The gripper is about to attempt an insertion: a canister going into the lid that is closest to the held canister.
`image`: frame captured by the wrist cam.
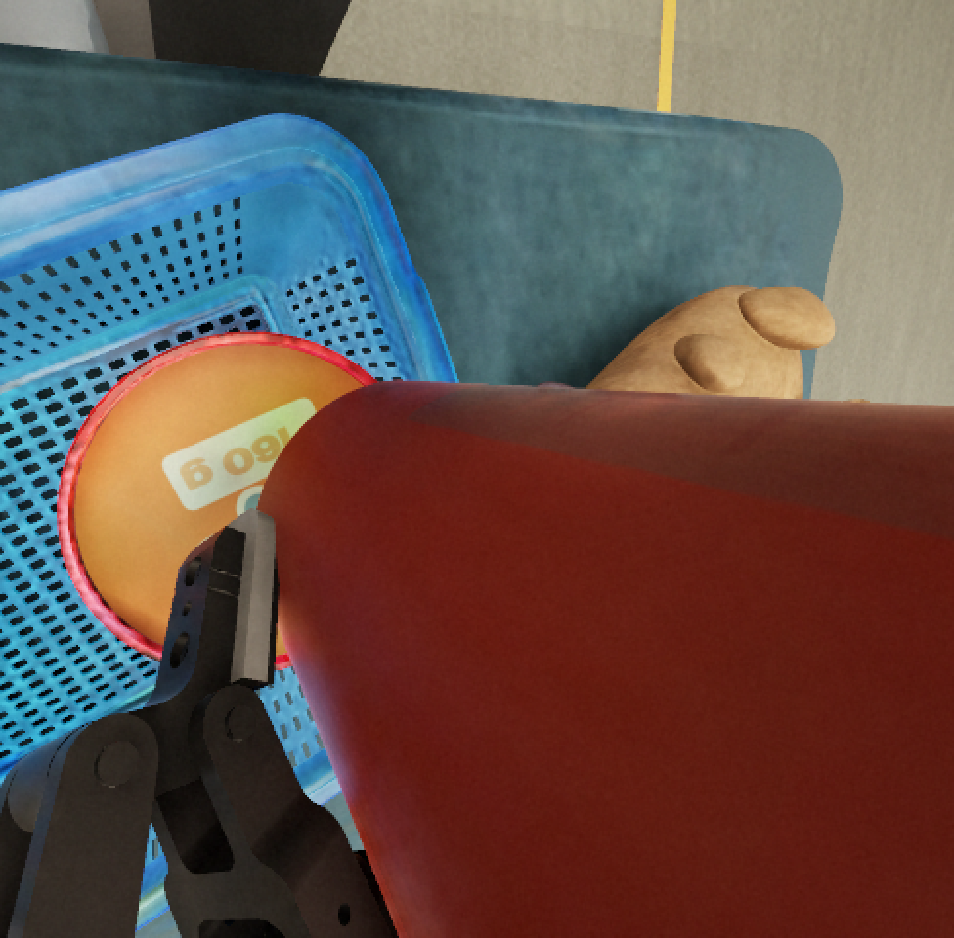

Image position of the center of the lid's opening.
(265, 516)
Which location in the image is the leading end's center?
(385, 516)
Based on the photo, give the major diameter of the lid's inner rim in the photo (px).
355 px
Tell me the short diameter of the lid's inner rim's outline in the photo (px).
323 px
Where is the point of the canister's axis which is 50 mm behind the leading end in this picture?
(505, 600)
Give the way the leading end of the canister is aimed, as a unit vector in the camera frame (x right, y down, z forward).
[-0.51, -0.29, 0.81]
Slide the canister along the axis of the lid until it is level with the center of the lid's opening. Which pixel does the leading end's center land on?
(363, 497)
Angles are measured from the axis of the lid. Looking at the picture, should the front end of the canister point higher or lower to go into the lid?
lower
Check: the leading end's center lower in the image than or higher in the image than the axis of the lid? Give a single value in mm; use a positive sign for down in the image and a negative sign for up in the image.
-2.9
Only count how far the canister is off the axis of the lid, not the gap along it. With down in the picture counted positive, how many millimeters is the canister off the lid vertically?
-2.9 mm
